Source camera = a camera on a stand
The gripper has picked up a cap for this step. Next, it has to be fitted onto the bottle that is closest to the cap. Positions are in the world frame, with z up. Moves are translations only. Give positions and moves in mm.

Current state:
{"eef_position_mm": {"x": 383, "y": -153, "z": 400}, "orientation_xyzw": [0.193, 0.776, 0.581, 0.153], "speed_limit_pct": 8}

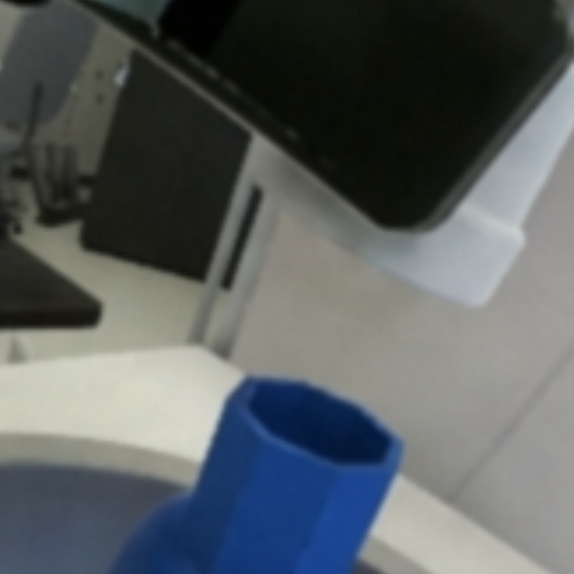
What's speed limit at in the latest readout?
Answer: 8%
